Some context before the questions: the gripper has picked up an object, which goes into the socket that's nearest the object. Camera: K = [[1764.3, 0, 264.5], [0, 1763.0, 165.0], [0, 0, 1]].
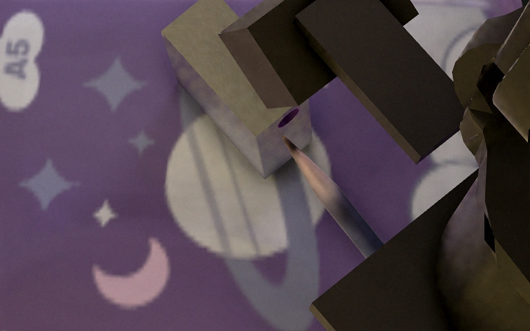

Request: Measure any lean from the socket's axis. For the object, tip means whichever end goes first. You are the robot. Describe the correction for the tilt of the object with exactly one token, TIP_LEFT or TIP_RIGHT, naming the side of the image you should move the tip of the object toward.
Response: TIP_LEFT
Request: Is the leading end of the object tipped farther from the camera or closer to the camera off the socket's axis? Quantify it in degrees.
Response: 11° closer
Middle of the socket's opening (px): (288, 118)
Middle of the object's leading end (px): (282, 135)
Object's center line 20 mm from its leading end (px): (323, 186)
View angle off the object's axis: 87°
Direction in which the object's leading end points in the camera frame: [-0.63, -0.78, 0.05]
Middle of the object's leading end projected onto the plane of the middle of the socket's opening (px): (275, 127)
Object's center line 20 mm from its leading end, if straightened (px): (325, 183)
